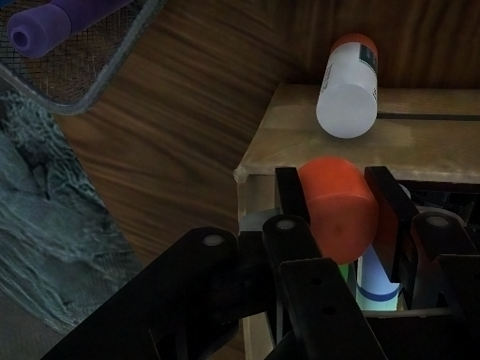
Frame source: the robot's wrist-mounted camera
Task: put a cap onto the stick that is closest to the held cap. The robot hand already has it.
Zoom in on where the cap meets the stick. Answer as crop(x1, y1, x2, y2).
crop(230, 40, 450, 260)
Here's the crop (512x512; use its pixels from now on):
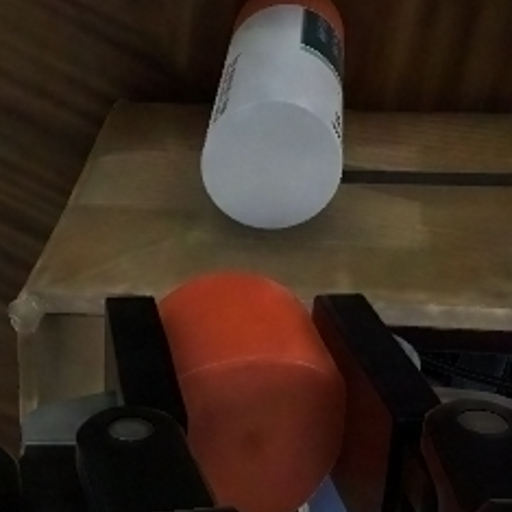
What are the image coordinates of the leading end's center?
(225,356)
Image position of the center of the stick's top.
(270,166)
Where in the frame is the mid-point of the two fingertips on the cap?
(229,358)
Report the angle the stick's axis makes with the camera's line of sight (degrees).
23°
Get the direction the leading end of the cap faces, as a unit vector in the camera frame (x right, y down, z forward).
[0.01, -0.43, 0.90]
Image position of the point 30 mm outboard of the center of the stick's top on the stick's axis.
(261,238)
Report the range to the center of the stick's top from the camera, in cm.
22.7 cm
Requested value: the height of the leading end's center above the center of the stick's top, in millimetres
57.7 mm
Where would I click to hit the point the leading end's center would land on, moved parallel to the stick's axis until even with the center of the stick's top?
(251,196)
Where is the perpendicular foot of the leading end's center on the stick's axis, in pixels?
(250,323)
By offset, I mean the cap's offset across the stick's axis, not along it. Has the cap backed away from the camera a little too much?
Yes
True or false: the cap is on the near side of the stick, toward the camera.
False
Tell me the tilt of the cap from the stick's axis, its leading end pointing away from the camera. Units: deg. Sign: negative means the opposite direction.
+7
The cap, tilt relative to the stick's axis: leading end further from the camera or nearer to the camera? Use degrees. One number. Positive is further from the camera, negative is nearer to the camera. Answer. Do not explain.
+7
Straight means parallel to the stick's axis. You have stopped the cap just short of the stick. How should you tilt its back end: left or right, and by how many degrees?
Left, 12°
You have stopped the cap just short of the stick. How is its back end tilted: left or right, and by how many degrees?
Right, 12°
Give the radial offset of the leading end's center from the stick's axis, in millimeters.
7.0 mm
